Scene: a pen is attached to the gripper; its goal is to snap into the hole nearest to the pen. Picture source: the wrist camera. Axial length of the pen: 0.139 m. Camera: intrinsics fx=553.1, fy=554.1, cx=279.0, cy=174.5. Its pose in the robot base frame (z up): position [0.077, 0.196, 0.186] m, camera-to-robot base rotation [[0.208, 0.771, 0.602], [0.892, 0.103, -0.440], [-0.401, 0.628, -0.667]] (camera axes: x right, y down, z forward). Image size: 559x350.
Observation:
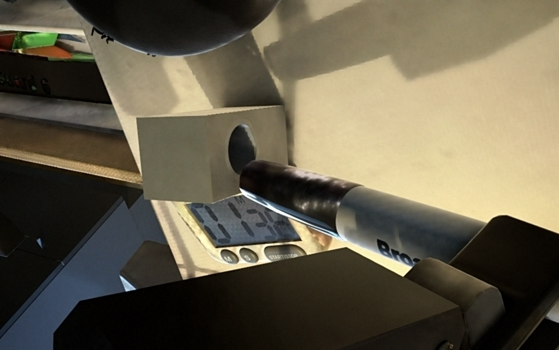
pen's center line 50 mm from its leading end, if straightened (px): [377, 183]
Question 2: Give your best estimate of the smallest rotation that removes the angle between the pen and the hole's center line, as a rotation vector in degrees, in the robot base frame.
[-21, -2, -3]
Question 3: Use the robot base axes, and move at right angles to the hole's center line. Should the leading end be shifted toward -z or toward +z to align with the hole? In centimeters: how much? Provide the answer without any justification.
-z, 0.9 cm
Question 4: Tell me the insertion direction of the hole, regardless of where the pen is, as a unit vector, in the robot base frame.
[0.09, -1.00, 0.00]
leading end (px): [253, 178]
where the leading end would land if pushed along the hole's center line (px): [239, 178]
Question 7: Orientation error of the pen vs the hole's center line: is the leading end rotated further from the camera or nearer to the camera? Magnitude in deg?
further, 18°
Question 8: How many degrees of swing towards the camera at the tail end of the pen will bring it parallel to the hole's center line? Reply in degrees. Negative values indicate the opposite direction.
-18
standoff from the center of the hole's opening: 0.7 cm
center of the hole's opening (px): [242, 150]
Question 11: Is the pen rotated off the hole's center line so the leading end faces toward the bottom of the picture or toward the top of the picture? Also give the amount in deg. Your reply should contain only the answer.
up, 10°
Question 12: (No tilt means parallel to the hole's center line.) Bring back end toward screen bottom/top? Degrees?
Toward screen top, 10°
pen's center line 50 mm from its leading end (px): [350, 212]
